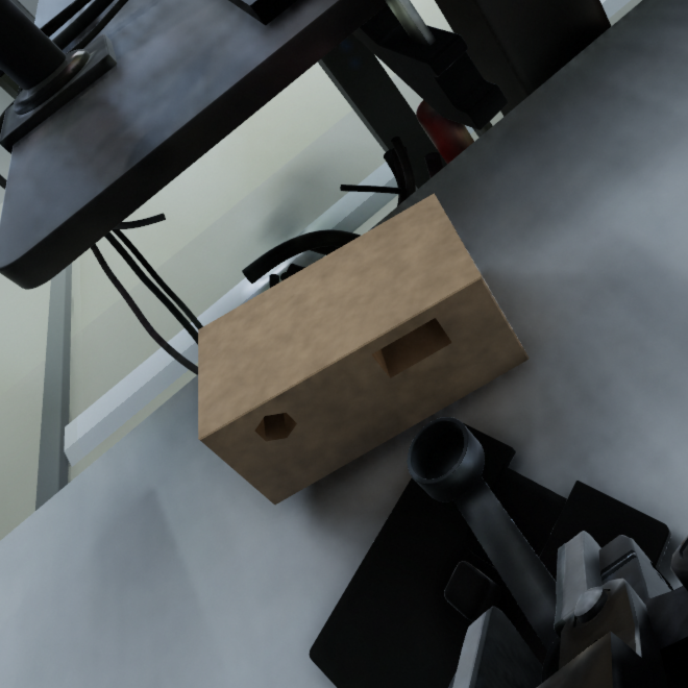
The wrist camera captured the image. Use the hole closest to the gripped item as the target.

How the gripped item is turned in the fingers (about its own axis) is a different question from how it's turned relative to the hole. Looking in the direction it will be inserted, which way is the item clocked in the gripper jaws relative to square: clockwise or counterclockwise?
Clockwise

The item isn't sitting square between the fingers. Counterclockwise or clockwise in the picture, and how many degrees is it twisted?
Clockwise, 5°

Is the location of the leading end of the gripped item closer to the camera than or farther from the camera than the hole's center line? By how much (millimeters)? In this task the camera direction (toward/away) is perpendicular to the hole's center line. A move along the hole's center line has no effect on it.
0.5 mm farther

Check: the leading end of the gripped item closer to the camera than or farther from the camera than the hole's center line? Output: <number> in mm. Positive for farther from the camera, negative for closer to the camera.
0.5

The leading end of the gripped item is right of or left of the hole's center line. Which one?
left

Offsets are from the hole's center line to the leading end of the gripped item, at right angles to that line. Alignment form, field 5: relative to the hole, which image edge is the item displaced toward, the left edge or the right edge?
Left edge

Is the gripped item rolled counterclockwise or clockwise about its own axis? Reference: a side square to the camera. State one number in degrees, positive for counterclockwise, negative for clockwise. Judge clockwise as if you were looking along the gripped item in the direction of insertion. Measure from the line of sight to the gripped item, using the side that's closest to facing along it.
6

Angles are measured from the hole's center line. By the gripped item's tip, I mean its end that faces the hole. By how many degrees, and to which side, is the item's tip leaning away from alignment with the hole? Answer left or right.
11 degrees, left

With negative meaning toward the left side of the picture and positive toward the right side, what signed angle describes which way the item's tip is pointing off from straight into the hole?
-11°

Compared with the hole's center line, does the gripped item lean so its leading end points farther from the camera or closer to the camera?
farther
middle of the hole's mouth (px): [412, 348]
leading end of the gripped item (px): [430, 436]
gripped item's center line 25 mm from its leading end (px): [473, 499]
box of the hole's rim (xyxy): [371, 317, 452, 378]
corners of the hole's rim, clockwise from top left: [371, 354], [435, 317], [452, 342], [390, 378]
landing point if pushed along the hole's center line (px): [401, 354]
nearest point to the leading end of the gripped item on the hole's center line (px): [443, 429]
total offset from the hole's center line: 3.8 mm
